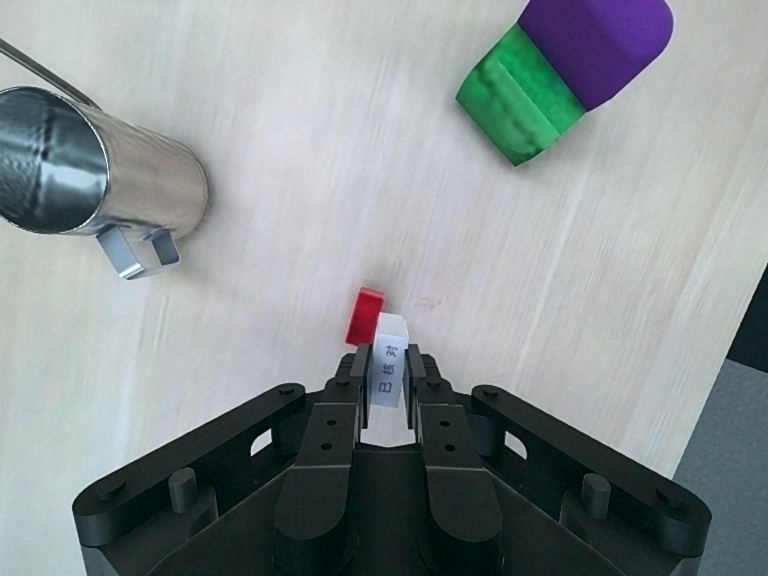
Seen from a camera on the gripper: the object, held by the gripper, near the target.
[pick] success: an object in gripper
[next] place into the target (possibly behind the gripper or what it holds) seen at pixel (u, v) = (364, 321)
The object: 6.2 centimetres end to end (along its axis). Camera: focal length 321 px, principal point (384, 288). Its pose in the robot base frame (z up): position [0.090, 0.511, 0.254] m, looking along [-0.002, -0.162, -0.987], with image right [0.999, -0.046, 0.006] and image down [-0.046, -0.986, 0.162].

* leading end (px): (386, 339)
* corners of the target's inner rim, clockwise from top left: (360, 293), (382, 299), (368, 348), (346, 342)
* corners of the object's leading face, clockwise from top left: (379, 312), (402, 315), (393, 367), (371, 363)
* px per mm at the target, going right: 1.5
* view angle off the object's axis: 13.2 degrees
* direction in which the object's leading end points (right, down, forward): [0.00, -0.07, 1.00]
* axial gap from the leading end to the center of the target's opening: 7.9 mm
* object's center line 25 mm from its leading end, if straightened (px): (387, 353)
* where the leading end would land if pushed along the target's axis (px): (386, 336)
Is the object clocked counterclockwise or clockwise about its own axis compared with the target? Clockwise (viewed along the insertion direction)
counterclockwise
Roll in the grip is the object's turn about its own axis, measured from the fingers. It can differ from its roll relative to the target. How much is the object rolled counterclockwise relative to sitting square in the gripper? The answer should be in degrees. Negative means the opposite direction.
-8.8
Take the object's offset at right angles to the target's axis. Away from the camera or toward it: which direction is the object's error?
Away from the camera.
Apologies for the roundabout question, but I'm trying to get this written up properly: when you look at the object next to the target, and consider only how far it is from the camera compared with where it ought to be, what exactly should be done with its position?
Move it closer to the camera
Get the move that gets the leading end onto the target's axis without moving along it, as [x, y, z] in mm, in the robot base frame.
[-14.3, 11.1, 0.0]
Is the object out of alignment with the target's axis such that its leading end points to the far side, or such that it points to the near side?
far side
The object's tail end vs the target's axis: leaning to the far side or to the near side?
near side
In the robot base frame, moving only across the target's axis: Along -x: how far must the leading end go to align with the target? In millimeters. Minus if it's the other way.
14.3
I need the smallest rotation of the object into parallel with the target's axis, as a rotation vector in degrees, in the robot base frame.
[5, 0, 0]
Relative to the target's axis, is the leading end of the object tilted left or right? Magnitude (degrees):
0.7 degrees right
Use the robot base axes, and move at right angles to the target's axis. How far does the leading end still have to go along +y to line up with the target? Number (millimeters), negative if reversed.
11.1
